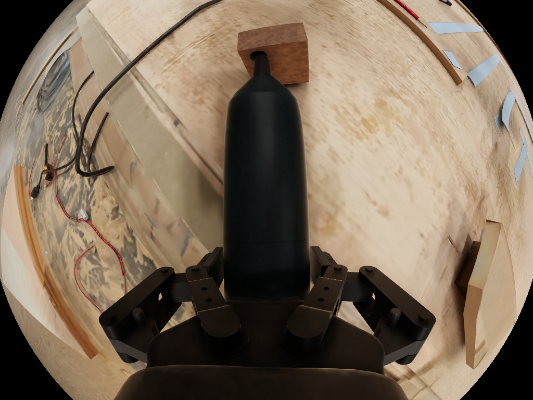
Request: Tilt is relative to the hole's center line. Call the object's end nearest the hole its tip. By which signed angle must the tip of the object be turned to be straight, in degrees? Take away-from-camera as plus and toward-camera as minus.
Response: -4°

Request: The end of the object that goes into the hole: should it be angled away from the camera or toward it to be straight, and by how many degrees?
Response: Toward the camera, 4°

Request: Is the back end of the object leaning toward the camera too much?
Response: Yes

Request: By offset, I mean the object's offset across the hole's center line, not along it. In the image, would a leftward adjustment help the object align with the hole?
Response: Yes

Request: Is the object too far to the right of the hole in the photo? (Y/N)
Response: Y
